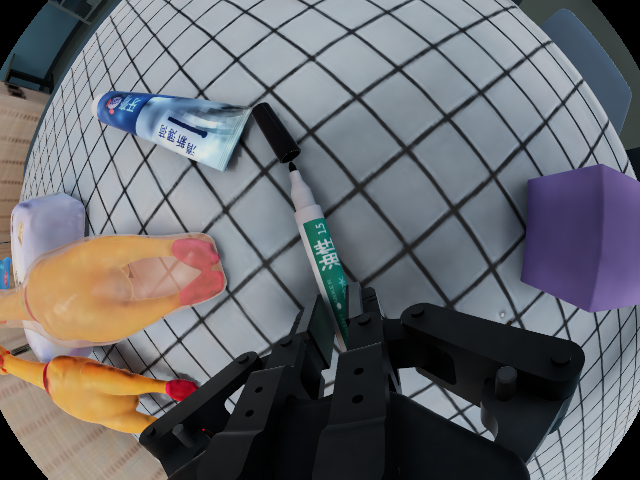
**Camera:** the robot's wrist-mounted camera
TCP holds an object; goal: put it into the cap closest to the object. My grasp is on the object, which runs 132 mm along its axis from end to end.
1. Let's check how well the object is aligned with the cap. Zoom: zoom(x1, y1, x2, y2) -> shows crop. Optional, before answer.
zoom(250, 130, 350, 230)
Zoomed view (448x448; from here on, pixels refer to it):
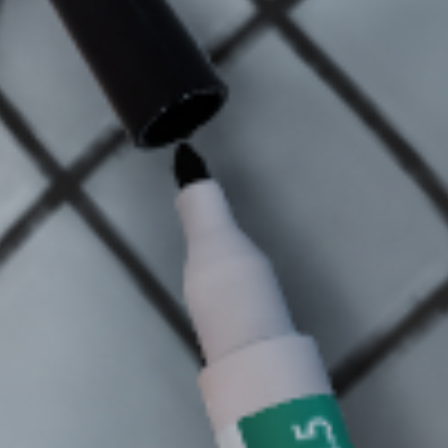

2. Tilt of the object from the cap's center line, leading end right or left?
Right

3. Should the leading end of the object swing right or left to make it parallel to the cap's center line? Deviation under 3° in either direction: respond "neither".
Left

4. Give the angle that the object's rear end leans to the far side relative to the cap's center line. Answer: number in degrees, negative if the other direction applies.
-9.4

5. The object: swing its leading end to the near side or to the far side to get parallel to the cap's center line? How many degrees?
Near side, 9.4°

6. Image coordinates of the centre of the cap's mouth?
(182, 119)

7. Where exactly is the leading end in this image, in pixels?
(181, 146)

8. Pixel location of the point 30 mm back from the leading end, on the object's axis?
(252, 349)

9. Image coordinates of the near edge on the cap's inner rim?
(174, 105)

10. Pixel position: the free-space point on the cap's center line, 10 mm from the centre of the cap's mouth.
(220, 177)

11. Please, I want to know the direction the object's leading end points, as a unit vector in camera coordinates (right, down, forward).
[-0.33, -0.93, 0.16]

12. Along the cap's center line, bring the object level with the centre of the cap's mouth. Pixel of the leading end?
(166, 122)
